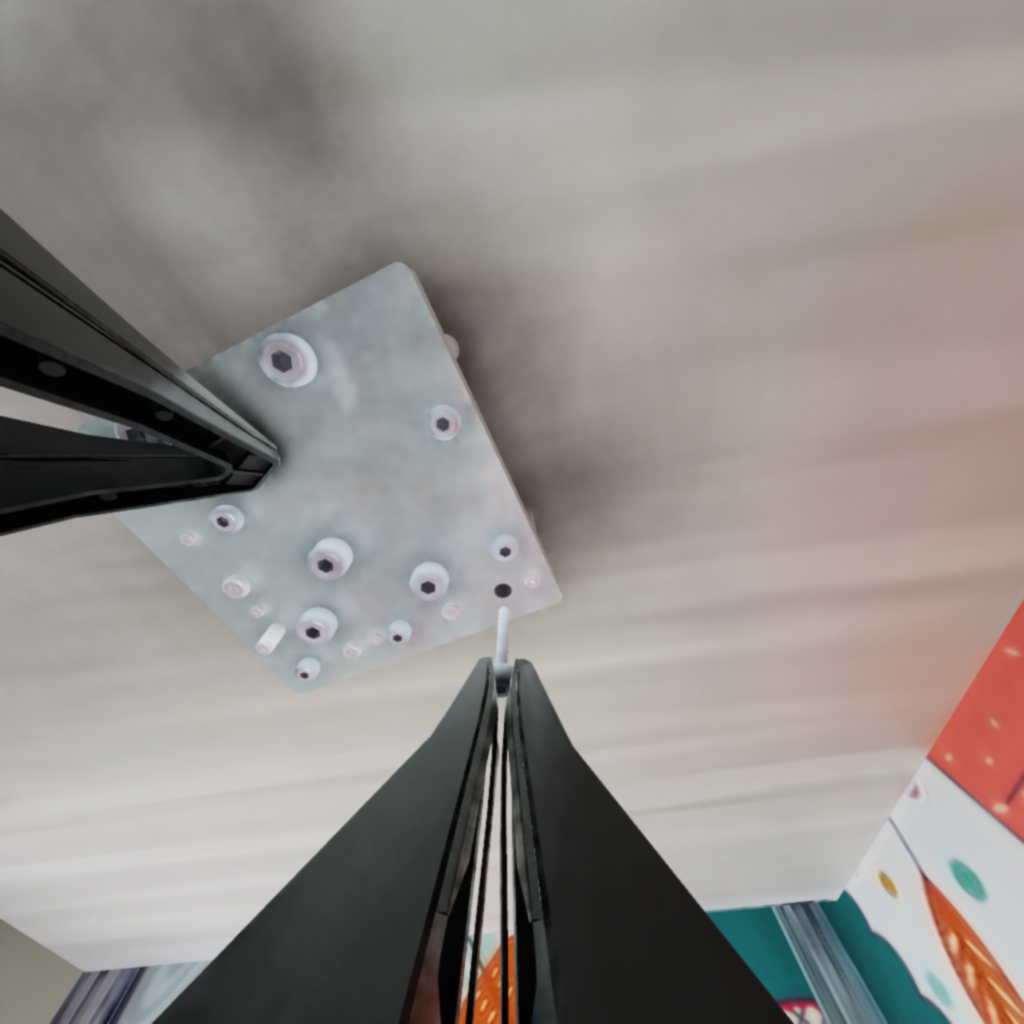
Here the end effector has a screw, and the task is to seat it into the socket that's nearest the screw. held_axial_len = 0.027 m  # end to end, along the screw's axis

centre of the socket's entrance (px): [502, 590]
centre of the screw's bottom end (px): [504, 609]
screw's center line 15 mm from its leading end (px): [502, 649]
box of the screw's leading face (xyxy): [498, 605, 509, 613]
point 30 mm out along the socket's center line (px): [505, 656]
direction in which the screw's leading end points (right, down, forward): [0.01, -0.50, 0.87]
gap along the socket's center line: 0.015 m
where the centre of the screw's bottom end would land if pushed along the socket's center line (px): [503, 580]
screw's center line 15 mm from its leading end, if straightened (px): [505, 645]

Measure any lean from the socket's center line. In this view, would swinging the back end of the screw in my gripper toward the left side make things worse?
Yes

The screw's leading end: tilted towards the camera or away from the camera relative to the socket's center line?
towards

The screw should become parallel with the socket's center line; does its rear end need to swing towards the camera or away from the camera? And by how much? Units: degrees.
towards, 5°

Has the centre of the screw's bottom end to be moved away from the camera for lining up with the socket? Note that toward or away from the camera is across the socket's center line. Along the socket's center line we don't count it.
yes

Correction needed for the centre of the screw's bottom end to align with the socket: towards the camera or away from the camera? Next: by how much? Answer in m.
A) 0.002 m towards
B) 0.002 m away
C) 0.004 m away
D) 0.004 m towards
C
